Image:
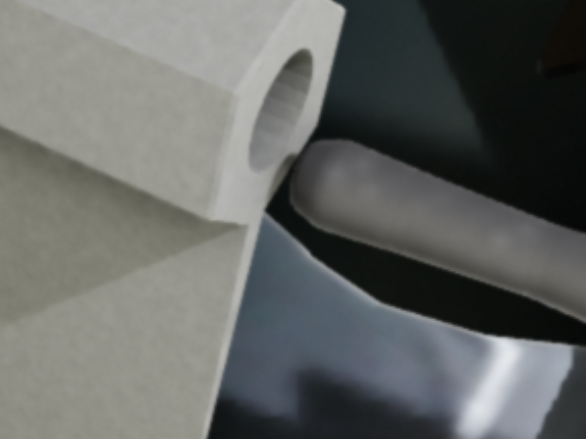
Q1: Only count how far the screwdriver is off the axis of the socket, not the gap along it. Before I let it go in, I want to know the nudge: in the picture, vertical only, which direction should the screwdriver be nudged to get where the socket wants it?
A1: Up

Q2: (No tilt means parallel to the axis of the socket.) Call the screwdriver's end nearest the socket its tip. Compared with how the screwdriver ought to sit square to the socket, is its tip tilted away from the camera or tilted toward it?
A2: Away from the camera

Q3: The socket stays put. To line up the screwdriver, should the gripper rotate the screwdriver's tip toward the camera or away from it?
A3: Rotate the tip 3° toward the camera.

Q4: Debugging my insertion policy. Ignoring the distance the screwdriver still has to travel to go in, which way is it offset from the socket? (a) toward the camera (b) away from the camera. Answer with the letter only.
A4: b

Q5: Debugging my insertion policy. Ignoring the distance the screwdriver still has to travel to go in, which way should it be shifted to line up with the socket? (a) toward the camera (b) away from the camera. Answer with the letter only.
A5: a

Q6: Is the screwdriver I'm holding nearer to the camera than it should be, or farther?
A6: It's farther than it should be.

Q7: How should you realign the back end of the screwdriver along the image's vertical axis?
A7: Tilt it down

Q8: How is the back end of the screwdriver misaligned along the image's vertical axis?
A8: Tilted up
